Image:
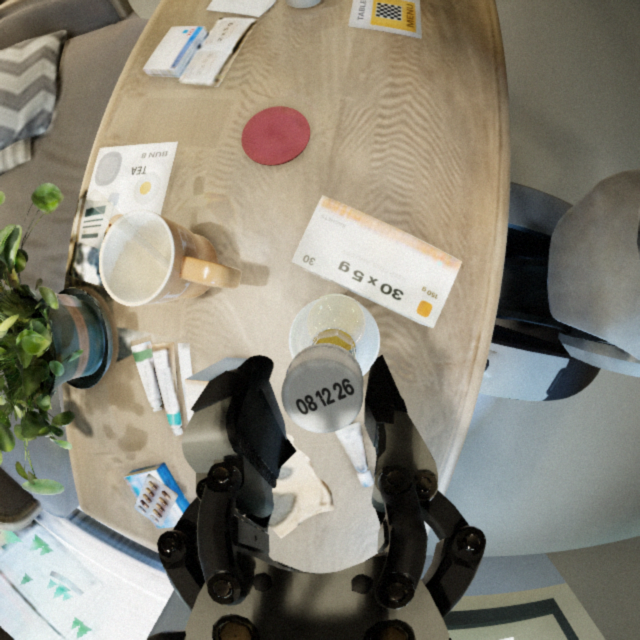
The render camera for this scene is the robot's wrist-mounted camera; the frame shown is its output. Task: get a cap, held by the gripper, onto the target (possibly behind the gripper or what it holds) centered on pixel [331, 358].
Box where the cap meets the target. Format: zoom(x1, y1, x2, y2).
zoom(260, 310, 410, 460)
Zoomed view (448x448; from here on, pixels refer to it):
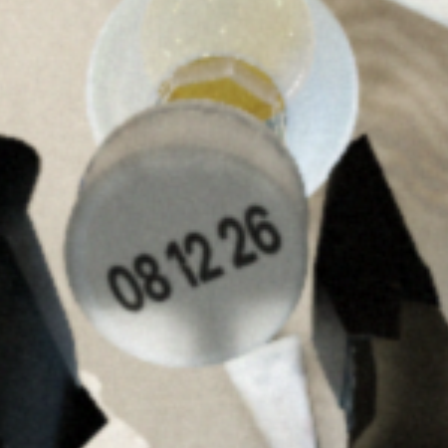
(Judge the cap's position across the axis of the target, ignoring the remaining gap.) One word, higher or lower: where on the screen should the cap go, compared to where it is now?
higher
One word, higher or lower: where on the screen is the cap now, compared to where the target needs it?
lower
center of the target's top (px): [213, 145]
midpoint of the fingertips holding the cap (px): [192, 185]
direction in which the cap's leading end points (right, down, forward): [0.07, -0.15, 0.99]
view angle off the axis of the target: 11.9 deg
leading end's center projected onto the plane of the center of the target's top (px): [201, 160]
